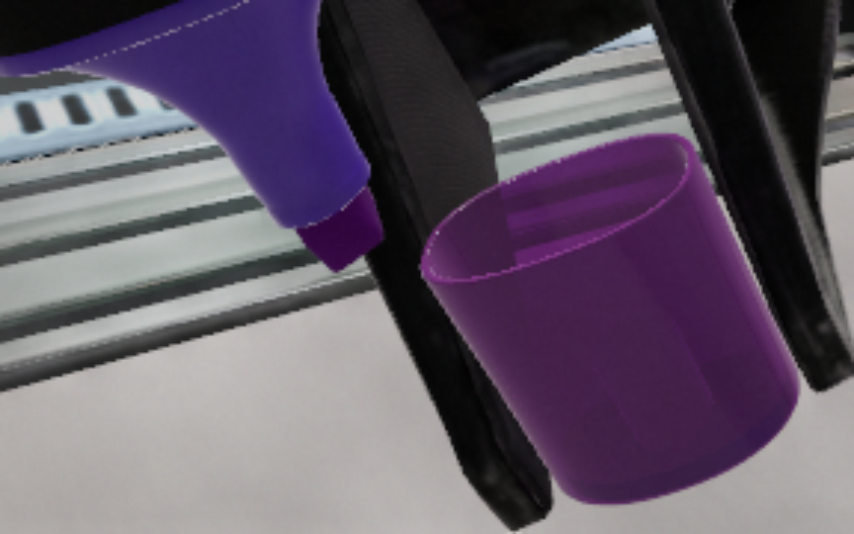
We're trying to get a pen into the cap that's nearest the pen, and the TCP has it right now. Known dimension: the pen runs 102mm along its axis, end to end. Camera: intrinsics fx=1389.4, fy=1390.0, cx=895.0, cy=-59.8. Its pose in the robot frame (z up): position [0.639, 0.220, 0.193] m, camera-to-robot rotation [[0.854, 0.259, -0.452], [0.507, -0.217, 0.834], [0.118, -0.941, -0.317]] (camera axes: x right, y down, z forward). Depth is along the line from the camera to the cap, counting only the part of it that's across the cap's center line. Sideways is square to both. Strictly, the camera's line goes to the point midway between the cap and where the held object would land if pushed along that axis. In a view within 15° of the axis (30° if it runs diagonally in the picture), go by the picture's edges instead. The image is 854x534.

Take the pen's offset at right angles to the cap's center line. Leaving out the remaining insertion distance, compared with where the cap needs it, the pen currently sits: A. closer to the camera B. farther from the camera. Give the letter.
A
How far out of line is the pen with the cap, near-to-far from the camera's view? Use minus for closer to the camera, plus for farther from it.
-11 mm
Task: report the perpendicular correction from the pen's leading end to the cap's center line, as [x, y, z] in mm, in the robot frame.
[-2.9, 17.8, 5.8]
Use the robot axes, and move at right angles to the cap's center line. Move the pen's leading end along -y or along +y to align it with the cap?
+y
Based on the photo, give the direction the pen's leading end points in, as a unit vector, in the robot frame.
[0.29, 0.32, -0.90]
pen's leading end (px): (362, 261)
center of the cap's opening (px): (557, 204)
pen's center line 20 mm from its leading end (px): (234, 53)
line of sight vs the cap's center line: 60 deg
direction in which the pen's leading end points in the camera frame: [0.30, 0.85, 0.43]
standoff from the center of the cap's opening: 11 mm
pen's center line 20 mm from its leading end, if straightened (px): (229, 56)
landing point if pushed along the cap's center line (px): (427, 360)
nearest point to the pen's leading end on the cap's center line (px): (505, 110)
